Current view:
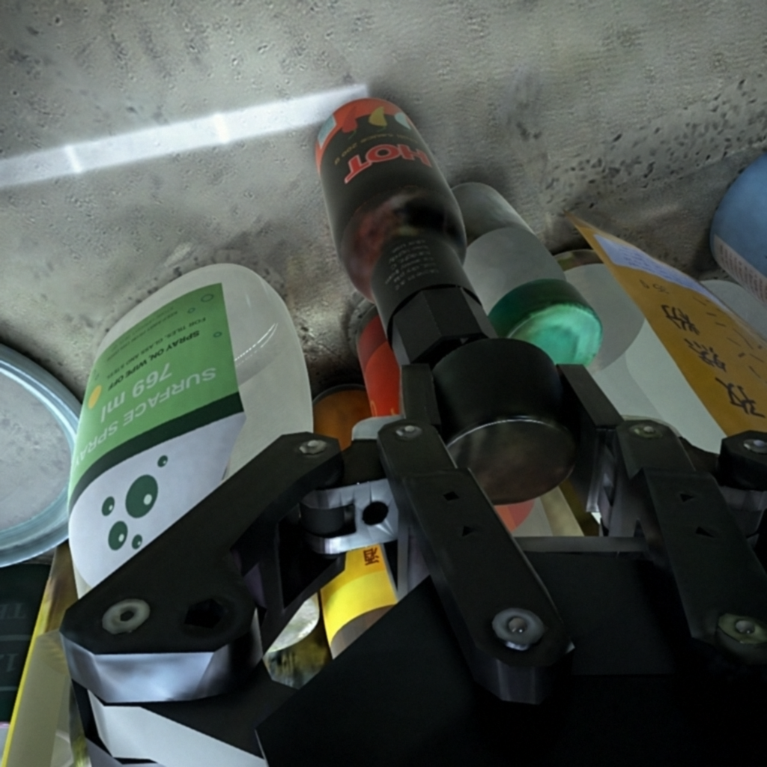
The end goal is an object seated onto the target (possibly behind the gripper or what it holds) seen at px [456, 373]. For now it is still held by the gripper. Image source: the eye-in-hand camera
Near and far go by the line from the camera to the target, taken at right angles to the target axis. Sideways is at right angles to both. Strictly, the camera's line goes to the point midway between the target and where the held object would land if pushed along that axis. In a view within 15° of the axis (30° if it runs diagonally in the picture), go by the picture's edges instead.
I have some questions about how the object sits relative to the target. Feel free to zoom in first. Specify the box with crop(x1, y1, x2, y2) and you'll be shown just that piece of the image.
crop(330, 240, 590, 500)
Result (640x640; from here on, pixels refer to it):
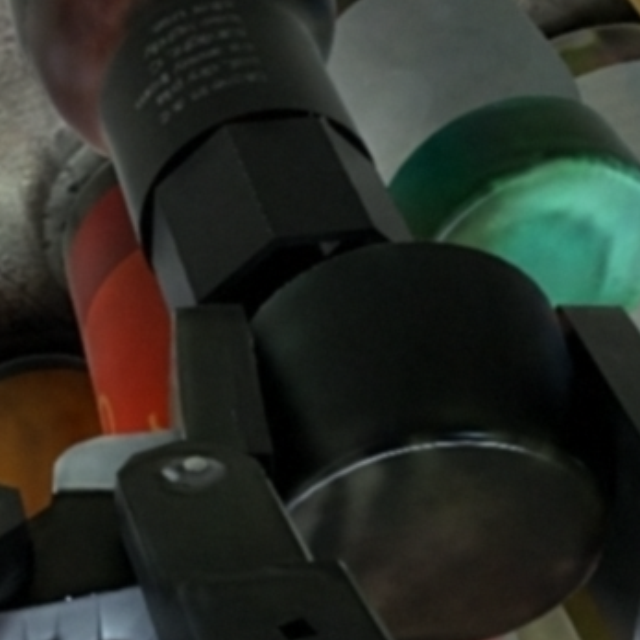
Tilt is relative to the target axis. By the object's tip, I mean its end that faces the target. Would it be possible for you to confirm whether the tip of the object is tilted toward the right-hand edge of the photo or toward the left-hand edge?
It is tilted toward the right-hand edge.
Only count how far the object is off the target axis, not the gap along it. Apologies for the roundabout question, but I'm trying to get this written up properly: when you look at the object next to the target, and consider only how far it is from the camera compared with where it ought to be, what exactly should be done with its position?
Move it farther from the camera
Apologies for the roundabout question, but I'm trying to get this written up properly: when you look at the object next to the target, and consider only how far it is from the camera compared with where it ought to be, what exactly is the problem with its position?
It's too close to the camera
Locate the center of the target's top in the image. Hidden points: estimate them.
(311,329)
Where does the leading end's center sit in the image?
(395,363)
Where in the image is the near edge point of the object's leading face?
(346,249)
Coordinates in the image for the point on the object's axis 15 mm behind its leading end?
(417,470)
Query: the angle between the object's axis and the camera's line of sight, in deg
45.8
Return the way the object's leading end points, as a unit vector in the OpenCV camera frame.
[-0.03, -0.70, 0.72]
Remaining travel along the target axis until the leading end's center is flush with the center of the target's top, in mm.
11.0 mm
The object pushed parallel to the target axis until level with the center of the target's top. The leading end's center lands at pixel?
(363,297)
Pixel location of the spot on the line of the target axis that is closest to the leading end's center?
(340,396)
